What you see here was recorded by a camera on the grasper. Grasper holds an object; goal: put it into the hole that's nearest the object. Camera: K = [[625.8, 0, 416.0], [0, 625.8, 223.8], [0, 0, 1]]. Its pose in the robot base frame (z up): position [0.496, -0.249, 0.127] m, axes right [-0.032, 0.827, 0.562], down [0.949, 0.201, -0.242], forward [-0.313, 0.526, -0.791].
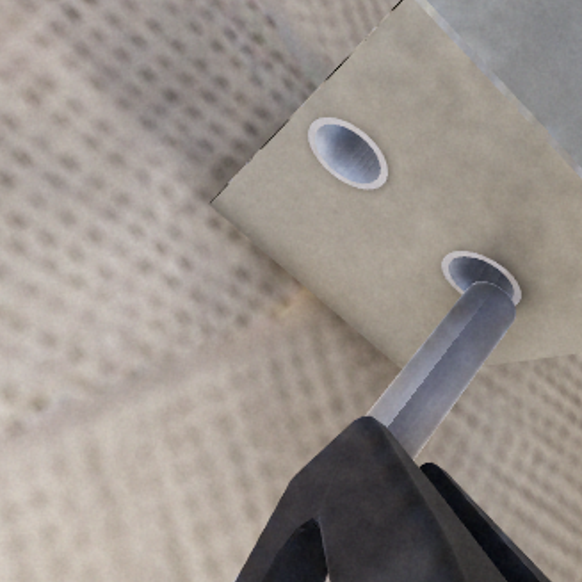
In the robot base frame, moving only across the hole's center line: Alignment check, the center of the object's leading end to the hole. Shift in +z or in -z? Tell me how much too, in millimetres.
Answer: -z, 1.4 mm
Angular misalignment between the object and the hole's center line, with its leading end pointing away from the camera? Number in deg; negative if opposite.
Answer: -1
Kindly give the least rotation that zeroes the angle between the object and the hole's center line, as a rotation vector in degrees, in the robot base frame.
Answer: [-3, -5, 7]
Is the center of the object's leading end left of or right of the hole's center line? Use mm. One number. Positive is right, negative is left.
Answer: 3.5
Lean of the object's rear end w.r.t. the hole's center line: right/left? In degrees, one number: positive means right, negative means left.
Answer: -9
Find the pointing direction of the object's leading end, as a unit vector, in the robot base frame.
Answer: [-0.78, 0.62, 0.10]
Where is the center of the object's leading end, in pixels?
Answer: (496, 296)
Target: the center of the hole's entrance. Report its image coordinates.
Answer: (480, 280)
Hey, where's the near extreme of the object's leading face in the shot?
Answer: (503, 284)
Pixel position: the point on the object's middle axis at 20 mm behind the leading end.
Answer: (424, 392)
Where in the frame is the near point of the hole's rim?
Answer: (489, 263)
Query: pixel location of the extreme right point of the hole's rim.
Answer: (512, 298)
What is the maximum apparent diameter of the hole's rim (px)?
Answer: 72 px
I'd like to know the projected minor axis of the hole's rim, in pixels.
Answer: 37 px
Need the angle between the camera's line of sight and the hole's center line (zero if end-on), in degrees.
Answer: 58°
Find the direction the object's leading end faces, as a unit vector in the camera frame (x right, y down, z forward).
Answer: [0.59, -0.64, 0.49]
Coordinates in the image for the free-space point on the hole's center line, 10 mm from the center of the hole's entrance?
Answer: (453, 329)
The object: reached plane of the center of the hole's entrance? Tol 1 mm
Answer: yes
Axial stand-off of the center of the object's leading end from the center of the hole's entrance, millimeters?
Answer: 1.0 mm
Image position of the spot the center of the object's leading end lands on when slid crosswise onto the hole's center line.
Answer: (478, 285)
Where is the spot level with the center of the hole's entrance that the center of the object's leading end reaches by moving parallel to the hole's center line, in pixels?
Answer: (498, 292)
